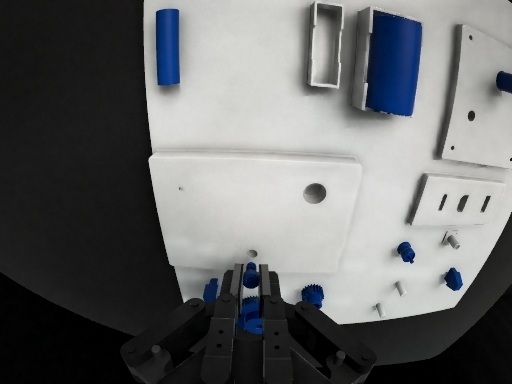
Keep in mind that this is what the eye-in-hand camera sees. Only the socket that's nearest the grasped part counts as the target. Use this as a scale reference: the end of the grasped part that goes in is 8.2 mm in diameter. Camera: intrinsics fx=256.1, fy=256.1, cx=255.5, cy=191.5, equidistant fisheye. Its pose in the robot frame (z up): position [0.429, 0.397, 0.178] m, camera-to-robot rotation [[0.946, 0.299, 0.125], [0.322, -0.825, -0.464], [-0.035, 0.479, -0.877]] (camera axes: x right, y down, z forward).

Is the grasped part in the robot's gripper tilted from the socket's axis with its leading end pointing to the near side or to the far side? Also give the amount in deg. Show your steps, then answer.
If it were straight, the grasped part would be seen about 45° from end-on
It's seen about 23° from end-on
Its back end leans 45 - 23 = 22° to the near side, so its leading end points to the far side
=> Far side, 22 degrees
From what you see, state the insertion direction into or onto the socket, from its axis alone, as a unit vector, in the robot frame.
[0.00, 0.00, -1.00]
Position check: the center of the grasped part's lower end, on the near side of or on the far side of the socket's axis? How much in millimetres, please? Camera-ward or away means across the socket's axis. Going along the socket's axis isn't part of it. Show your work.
Leading end at x=251, y=266, socket at x=251, y=253
Gap along the axis ≈ 6.1 mm
Pushed straight in, it lands at x=251, y=261
Its miss has a component of 7.5 px to the far side
Scale that way ≈ 0.86 px/mm
Offset = 7.5 / 0.86 = 8.7 mm
=> Far side, 8.7 mm
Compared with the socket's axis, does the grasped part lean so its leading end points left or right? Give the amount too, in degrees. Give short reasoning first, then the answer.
Leading end at x=251, y=266
20 mm back along its center line: x=251, y=276
If it were straight, that would be at x=250, y=284
The difference has a component of 0.4 px right
At about 1.31 px/mm, that's 0.4 / 1.31 = 0.3 mm
Its back end leans asin(0.3 / 20) = 1° that way, so its leading end points left
=> Left, 1 degree
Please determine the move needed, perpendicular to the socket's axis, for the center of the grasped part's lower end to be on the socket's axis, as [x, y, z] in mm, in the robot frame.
[-2.6, 8.3, 0.0]
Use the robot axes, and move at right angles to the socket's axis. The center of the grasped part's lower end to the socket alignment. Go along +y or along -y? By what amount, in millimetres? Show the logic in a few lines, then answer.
Move right ≈ -0.3 mm, along [0.96, 0.26, 0.00]
Move to the far side ≈ -8.7 mm, along [0.26, -0.96, 0.00]
y: -0.3 × 0.26 + -8.7 × -0.96 = 8.3 mm
=> +y, 8.3 mm
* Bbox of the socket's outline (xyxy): [246, 249, 257, 257]
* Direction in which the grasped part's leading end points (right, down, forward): [-0.01, -0.11, 0.99]
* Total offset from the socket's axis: 8.7 mm
